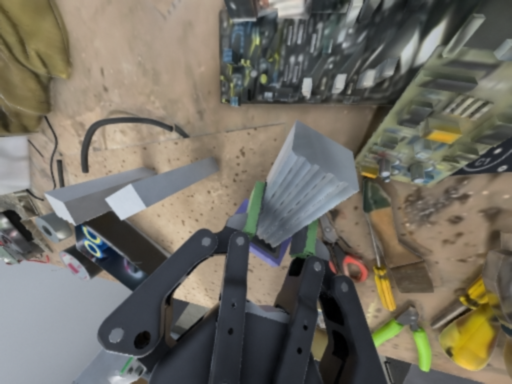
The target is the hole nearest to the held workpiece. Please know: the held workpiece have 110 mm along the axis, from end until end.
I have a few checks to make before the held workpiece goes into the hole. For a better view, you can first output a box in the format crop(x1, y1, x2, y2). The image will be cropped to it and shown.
crop(220, 130, 390, 300)
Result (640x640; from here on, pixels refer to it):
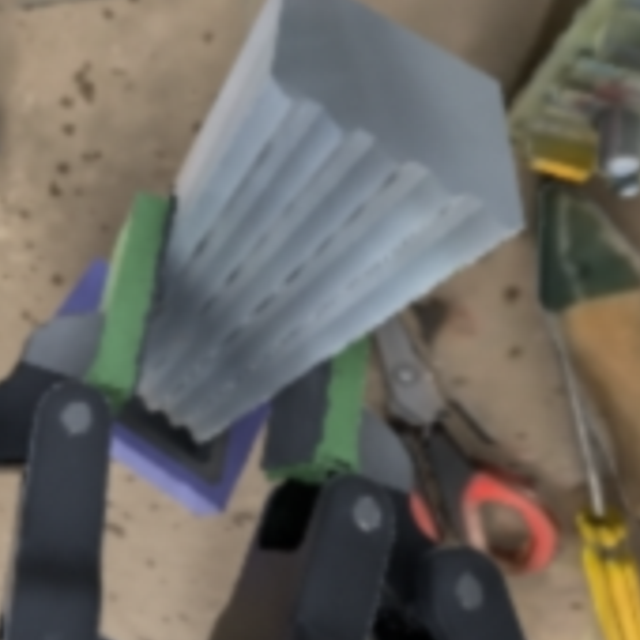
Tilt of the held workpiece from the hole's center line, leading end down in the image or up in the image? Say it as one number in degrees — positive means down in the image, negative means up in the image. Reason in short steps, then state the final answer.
Leading end at (160, 361)
50 mm back along its center line: (225, 283)
If it were straight, that would be at (220, 300)
The difference has a component of 18.4 px up in the image
At about 4.39 px/mm, that's 18.4 / 4.39 = 4.2 mm
Its rear end leans asin(4.2 / 50) = 5° that way, so its leading end points down in the image
=> 5
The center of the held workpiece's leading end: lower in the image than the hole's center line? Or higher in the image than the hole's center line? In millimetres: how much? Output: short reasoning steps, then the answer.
Leading end at (160, 361), hole at (165, 381)
Gap along the axis ≈ 7.5 mm
Pushed straight in, it lands at (153, 368)
Its miss has a component of 12.1 px up in the image
Scale that way ≈ 3.39 px/mm
Offset = 12.1 / 3.39 = 3.6 mm
=> 3.6 mm higher
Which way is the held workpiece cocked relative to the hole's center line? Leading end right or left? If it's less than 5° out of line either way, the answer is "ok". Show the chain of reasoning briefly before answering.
Leading end at (160, 361)
50 mm back along its center line: (225, 283)
If it were straight, that would be at (220, 300)
The difference has a component of 6.4 px right
At about 4.45 px/mm, that's 6.4 / 4.45 = 1.4 mm
Its rear end leans asin(1.4 / 50) = 2° that way, so its leading end points left
=> ok
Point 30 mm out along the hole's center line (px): (197, 353)
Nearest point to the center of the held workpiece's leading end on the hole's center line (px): (172, 374)
